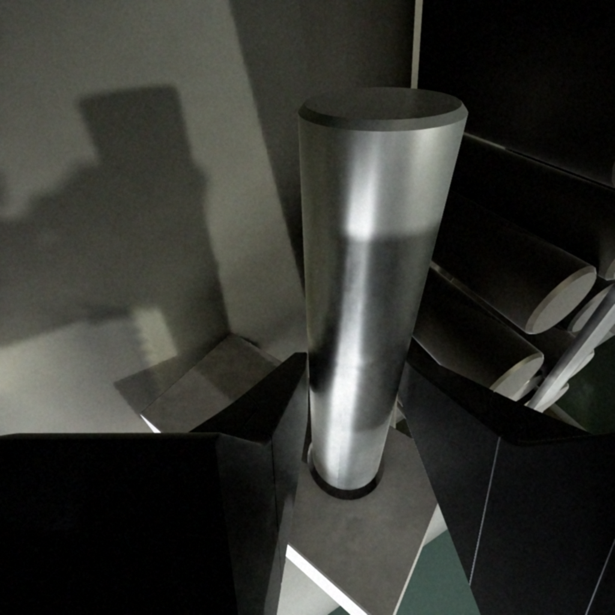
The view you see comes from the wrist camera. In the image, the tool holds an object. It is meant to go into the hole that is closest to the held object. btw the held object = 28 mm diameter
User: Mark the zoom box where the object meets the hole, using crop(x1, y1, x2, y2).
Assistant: crop(220, 280, 490, 550)
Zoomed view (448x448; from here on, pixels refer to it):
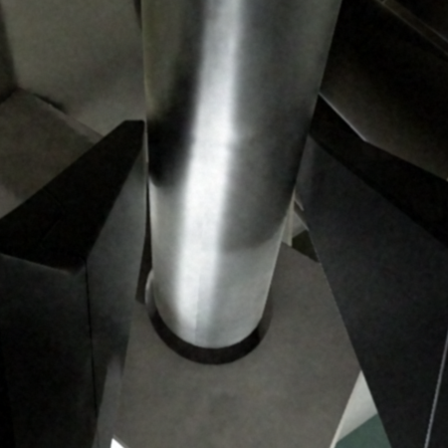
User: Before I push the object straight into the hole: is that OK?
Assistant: No. Swing the object's back end 3° towards the camera, pivoting on its leading end. Then slide it straight in.
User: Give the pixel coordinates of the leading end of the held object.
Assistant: (208, 291)
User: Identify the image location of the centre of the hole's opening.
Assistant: (208, 294)
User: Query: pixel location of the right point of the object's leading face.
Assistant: (264, 301)
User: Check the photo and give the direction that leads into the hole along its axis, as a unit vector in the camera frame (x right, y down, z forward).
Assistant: [0.04, 0.71, 0.70]
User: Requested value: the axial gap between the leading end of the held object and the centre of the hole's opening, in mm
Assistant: 1
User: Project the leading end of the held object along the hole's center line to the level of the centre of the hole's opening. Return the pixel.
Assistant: (208, 293)
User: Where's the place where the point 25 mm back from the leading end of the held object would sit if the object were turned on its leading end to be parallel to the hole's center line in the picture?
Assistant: (213, 246)
